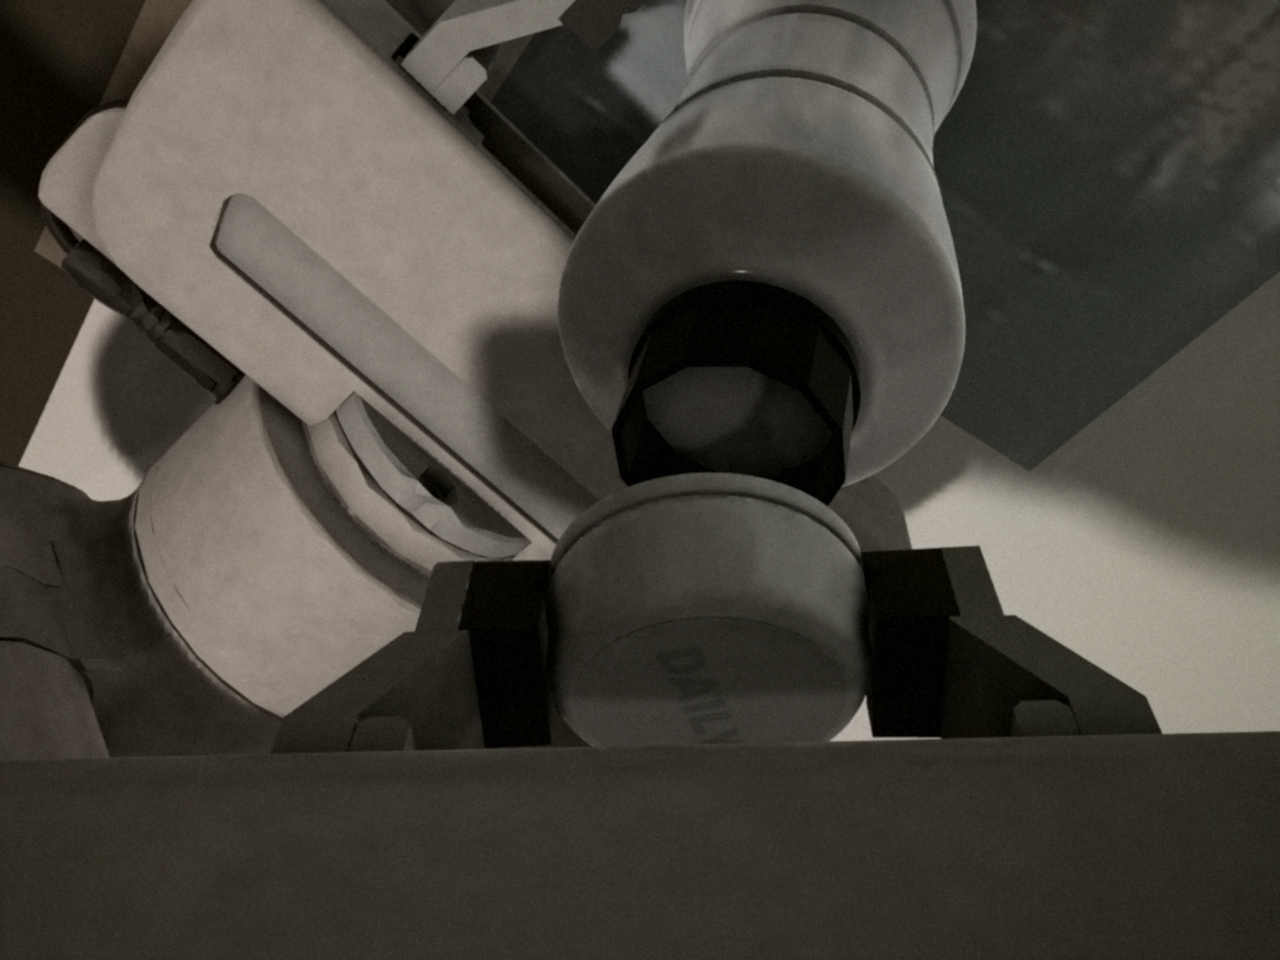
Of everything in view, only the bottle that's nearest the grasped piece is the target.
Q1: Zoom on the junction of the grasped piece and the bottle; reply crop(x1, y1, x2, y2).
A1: crop(380, 130, 1070, 820)
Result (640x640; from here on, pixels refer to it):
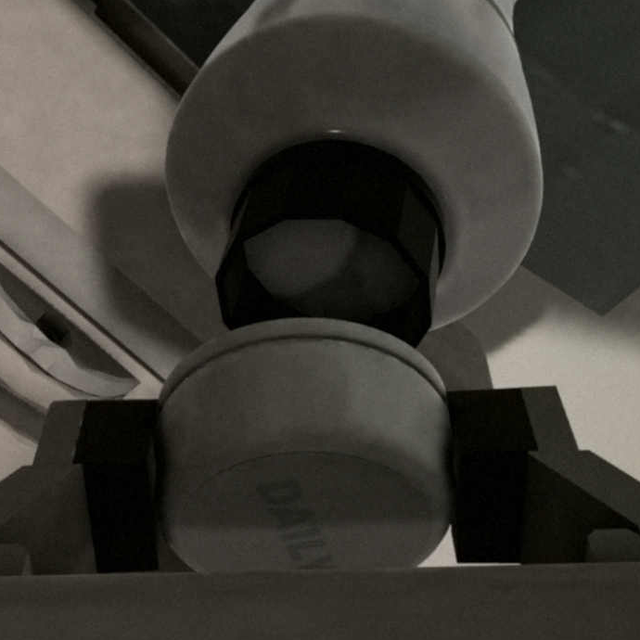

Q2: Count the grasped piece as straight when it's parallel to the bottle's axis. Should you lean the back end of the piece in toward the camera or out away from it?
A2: toward

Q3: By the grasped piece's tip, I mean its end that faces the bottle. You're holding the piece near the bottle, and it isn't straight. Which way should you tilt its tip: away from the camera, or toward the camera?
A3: away

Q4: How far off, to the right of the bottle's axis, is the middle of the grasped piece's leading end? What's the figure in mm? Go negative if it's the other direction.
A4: +0.8

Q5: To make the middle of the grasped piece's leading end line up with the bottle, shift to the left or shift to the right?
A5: left

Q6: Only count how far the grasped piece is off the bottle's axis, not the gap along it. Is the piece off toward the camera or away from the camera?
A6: toward the camera

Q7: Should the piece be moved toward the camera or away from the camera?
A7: away from the camera

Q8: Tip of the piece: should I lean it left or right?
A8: Right.

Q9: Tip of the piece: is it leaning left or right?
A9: Left.
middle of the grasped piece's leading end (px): (301, 414)
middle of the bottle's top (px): (322, 301)
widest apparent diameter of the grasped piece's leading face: 292 px
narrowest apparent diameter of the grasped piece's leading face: 184 px
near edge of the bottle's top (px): (343, 212)
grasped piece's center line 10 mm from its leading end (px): (303, 473)
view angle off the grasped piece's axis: 51 degrees
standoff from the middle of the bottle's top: 29.0 mm
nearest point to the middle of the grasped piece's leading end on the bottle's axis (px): (292, 428)
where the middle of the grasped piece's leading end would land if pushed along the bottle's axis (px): (331, 288)
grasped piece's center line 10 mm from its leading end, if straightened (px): (290, 465)
